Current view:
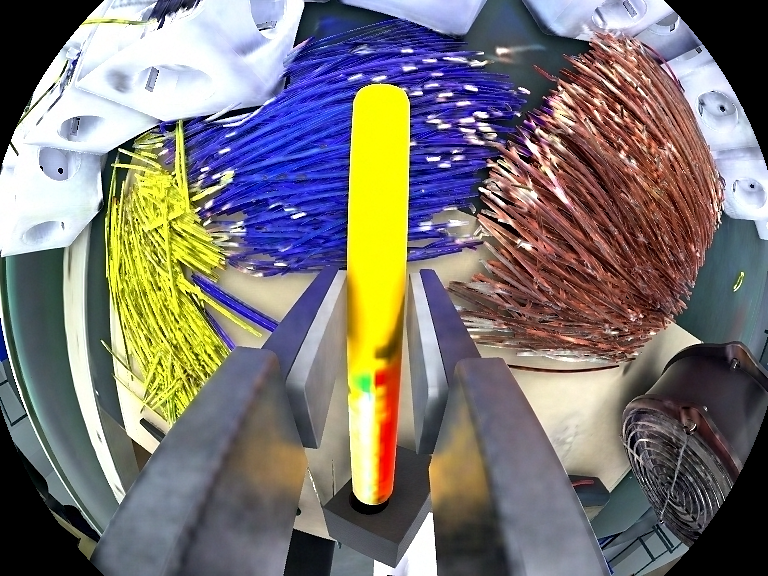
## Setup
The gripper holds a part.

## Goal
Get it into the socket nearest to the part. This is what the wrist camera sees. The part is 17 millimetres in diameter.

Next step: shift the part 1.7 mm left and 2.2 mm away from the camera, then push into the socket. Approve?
Yes. It's already straight, so go ahead.
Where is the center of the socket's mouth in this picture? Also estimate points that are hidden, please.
[368, 499]
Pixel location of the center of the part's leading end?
[372, 491]
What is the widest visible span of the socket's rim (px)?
40 px
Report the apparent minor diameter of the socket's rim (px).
30 px
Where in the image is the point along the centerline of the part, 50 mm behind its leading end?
[373, 402]
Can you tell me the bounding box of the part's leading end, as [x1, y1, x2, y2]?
[354, 478, 391, 505]
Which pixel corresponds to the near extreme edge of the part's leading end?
[373, 505]
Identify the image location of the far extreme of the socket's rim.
[368, 484]
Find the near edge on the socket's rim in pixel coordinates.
[369, 514]
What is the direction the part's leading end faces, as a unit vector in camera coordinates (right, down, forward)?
[-0.03, 0.98, 0.18]
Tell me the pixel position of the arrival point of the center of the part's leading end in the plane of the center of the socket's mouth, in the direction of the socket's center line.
[372, 502]
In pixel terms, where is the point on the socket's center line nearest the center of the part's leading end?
[368, 488]
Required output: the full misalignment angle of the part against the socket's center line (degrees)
1.3°
